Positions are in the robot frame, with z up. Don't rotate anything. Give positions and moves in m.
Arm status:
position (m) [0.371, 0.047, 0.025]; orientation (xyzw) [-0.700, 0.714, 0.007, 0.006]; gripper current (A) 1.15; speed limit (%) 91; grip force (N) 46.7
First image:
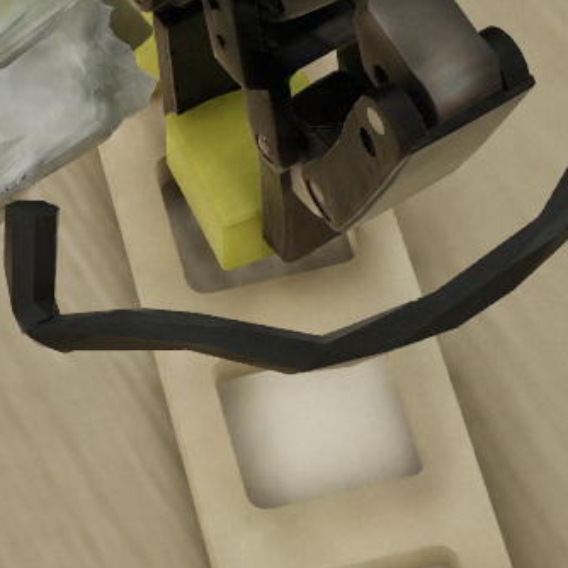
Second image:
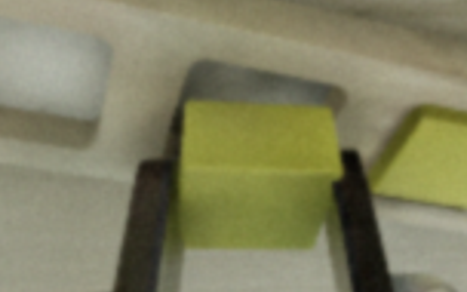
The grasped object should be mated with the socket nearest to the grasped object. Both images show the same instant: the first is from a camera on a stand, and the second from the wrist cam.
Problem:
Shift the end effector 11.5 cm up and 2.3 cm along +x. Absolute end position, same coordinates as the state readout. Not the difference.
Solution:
[0.394, 0.047, 0.140]

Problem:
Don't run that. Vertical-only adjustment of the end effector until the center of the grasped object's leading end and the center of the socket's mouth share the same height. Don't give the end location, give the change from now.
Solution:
[0.000, 0.000, -0.003]
